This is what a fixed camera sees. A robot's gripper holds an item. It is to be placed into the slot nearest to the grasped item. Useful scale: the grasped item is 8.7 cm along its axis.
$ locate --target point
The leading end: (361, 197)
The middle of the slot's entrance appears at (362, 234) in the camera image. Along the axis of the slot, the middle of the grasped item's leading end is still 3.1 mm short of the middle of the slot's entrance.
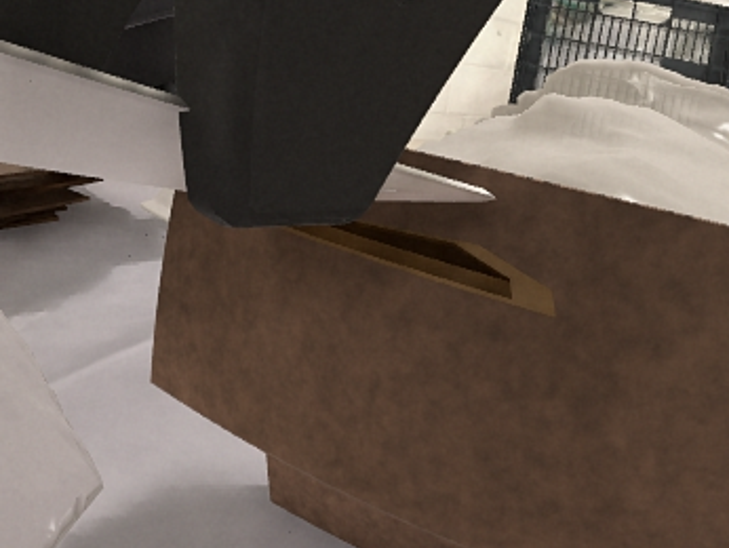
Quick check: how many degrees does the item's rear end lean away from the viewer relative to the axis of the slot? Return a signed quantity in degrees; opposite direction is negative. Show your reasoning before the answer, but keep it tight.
Leading end at (361, 197)
50 mm back along its center line: (12, 129)
If it were straight, that would be at (5, 137)
The difference has a component of 5.7 px toward the viewer
At about 4.69 px/mm, that's 5.7 / 4.69 = 1.2 mm
Its rear end leans asin(1.2 / 50) = 1° that way, so its leading end points away from the viewer
Answer: -1
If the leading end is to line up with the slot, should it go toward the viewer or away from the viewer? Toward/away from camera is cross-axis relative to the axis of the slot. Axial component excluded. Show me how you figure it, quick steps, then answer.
Leading end at (361, 197), slot at (362, 234)
Gap along the axis ≈ 3.1 mm
Pushed straight in, it lands at (374, 199)
Its miss has a component of 7.5 px toward the viewer
Scale that way ≈ 5.92 px/mm
Offset = 7.5 / 5.92 = 1.3 mm
Answer: away
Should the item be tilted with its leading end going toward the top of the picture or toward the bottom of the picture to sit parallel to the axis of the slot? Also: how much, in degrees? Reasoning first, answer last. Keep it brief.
Leading end at (361, 197)
50 mm back along its center line: (12, 129)
If it were straight, that would be at (5, 137)
The difference has a component of 7.4 px toward the top of the picture
At about 14.35 px/mm, that's 7.4 / 14.35 = 0.5 mm
Its rear end leans asin(0.5 / 50) = 1° that way, so its leading end points toward the bottom of the picture
Answer: up, 1°
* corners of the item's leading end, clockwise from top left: (263, 194), (483, 196), (483, 201), (263, 199)
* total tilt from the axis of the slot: 2°
